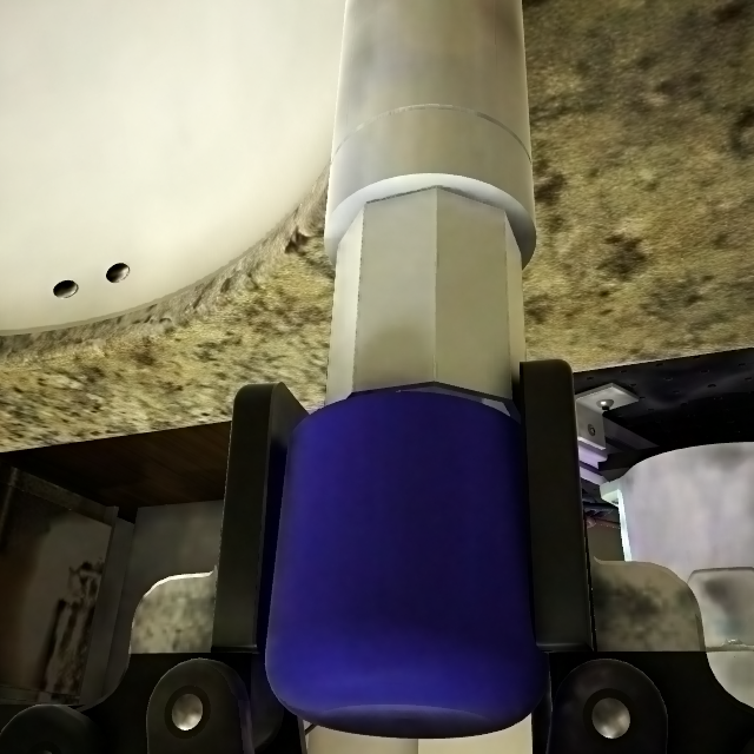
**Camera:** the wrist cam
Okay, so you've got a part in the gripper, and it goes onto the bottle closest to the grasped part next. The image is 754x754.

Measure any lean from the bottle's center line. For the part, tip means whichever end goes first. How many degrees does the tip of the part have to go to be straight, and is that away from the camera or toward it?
7°, toward the camera
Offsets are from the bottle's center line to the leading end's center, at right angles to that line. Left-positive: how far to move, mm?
-2.2 mm
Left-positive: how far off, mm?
2.2 mm
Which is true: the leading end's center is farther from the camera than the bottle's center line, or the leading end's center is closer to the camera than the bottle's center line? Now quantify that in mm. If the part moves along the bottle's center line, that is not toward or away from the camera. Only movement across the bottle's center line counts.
farther, 1.5 mm
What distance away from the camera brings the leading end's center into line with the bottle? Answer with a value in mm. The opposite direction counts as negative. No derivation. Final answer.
-1.5
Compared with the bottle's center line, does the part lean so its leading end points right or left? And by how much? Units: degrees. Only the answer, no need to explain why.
left, 1 deg
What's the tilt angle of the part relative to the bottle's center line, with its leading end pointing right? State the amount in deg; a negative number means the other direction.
-1
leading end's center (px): (410, 457)
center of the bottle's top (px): (426, 427)
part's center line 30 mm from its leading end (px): (406, 670)
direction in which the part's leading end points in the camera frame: [0.04, -0.83, 0.56]
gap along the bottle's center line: 4.2 mm
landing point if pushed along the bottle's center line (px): (411, 431)
